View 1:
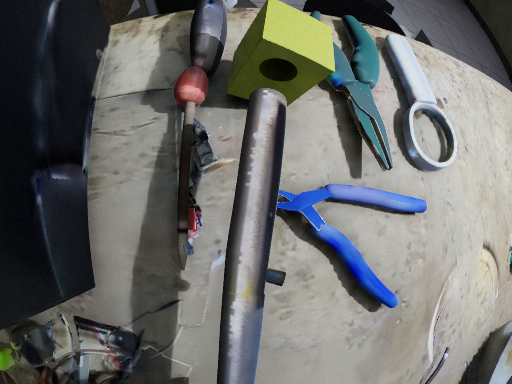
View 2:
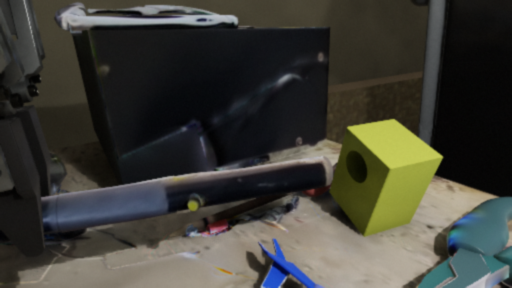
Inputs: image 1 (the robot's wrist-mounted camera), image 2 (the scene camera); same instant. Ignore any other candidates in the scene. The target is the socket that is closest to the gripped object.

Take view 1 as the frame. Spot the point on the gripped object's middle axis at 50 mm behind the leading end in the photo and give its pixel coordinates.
[256, 200]
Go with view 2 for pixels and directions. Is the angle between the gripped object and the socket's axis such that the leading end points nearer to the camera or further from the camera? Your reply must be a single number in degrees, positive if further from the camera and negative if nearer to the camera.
1
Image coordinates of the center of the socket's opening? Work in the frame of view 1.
[278, 70]
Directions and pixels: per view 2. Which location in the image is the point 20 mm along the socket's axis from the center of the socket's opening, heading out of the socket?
[327, 173]
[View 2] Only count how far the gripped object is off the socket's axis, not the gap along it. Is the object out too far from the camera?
Yes
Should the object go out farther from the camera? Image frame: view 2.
No
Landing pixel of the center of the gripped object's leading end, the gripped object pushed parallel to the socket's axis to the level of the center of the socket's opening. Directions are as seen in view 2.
[352, 165]
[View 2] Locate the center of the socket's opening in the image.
[356, 166]
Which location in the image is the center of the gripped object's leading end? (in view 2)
[325, 170]
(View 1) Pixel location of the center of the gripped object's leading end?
[268, 98]
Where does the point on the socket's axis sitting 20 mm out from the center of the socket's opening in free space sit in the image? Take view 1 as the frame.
[275, 101]
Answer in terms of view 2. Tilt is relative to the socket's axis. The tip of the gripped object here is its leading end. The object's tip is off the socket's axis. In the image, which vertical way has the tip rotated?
Down
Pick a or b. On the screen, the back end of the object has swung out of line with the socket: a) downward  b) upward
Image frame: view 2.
b
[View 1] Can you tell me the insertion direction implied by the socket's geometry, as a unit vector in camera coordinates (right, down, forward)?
[0.11, -0.98, 0.15]
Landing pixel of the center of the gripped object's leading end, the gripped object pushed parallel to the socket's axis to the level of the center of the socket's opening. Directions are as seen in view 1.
[271, 69]
